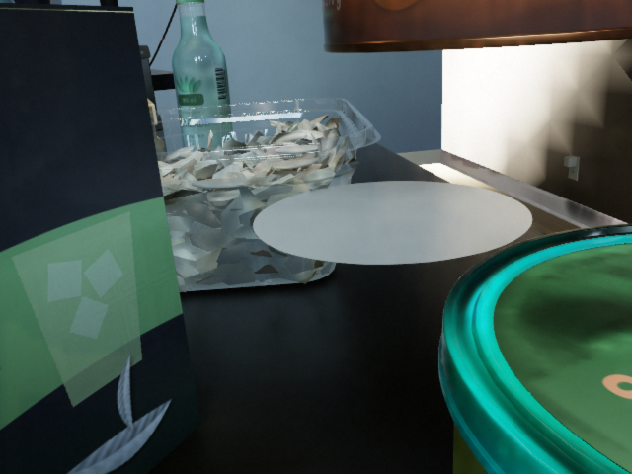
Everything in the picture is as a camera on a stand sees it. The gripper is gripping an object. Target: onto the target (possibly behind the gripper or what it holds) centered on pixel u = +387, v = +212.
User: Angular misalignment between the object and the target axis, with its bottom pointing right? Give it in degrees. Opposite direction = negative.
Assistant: -1

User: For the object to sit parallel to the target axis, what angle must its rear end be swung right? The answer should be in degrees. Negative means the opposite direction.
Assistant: -1

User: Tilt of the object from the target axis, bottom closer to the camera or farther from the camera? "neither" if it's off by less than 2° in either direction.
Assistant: neither

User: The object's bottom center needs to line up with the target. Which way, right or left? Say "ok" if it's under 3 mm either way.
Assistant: left

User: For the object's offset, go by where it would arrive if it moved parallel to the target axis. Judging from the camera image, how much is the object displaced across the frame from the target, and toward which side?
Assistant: 25.3 mm toward the right

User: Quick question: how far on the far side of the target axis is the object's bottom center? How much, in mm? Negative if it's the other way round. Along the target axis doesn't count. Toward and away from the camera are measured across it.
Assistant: 14.8
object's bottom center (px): [488, 41]
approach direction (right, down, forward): [0.07, 0.94, 0.33]
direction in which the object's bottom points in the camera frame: [0.06, 0.94, 0.35]

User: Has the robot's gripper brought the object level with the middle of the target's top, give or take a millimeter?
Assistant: no
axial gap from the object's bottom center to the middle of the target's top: 41.1 mm
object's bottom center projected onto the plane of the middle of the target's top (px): [483, 196]
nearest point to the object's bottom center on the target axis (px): [384, 49]
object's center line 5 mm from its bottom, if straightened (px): [489, 20]
